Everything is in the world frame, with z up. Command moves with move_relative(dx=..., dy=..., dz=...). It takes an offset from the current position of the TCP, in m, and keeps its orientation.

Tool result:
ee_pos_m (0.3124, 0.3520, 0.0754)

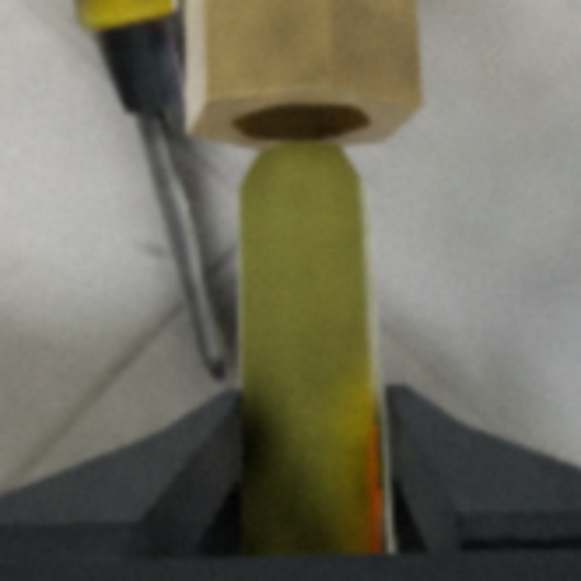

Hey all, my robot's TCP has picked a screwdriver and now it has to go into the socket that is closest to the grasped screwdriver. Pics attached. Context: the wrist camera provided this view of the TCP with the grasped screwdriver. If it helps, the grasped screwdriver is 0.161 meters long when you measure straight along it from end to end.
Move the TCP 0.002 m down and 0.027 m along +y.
move_relative(dx=0.0000, dy=0.0270, dz=-0.0020)
